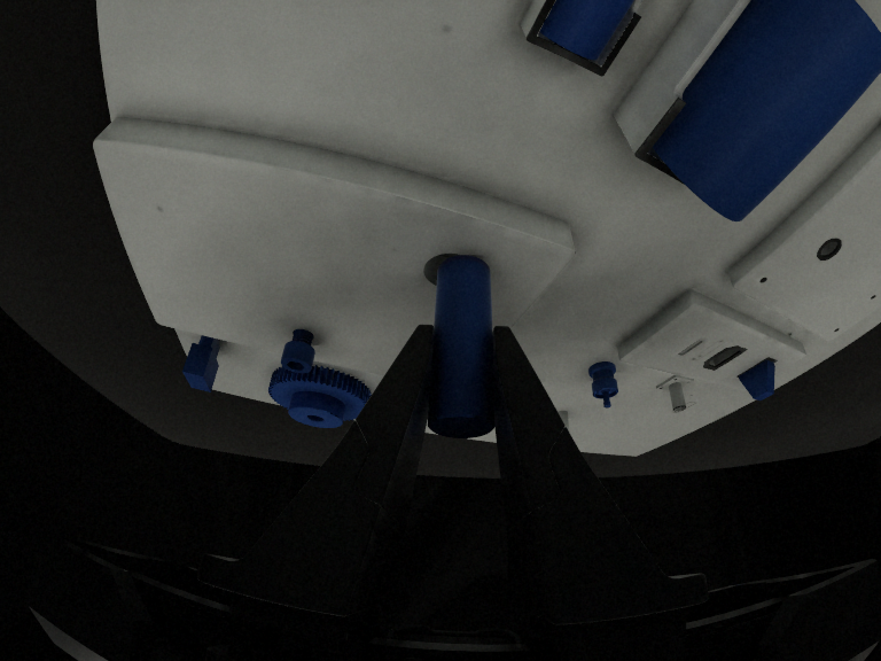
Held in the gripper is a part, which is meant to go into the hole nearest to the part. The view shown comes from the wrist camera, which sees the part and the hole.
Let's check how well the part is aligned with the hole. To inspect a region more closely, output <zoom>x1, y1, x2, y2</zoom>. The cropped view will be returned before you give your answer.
<zoom>290, 170, 600, 480</zoom>
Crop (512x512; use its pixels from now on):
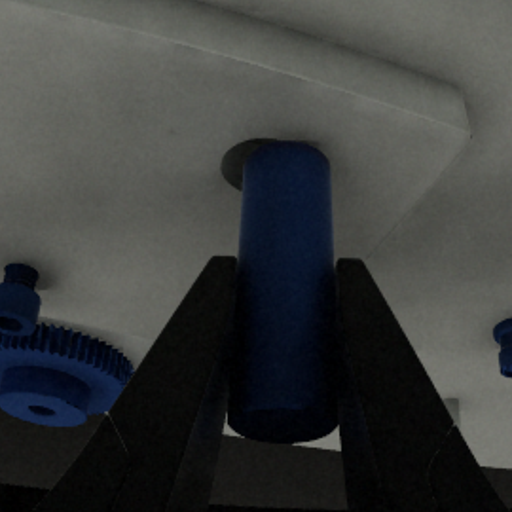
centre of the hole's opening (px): (265, 169)
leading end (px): (287, 168)
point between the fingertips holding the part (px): (293, 267)
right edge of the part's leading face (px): (330, 170)
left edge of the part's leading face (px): (243, 167)
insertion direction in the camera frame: [0.05, -0.84, 0.53]
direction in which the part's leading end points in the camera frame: [0.04, -0.83, 0.55]
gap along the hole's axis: 2 mm
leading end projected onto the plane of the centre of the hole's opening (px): (287, 162)
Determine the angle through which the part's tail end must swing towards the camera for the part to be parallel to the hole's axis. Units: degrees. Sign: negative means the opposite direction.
-1.3
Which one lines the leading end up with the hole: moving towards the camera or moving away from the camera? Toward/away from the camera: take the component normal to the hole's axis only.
away
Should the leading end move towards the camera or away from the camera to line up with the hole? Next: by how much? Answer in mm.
2 mm away
